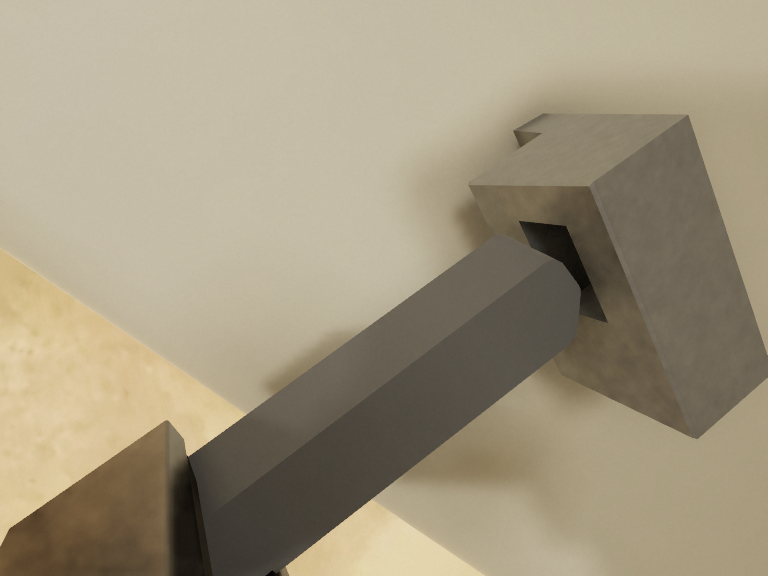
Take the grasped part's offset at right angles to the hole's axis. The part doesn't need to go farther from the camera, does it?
Yes, it does.
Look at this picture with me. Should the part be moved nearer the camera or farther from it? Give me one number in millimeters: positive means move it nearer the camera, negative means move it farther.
-1.8 mm
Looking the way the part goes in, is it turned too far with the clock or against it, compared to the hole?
With it
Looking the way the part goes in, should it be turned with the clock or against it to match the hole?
Against it
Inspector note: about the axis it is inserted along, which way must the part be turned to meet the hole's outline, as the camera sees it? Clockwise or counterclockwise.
counterclockwise
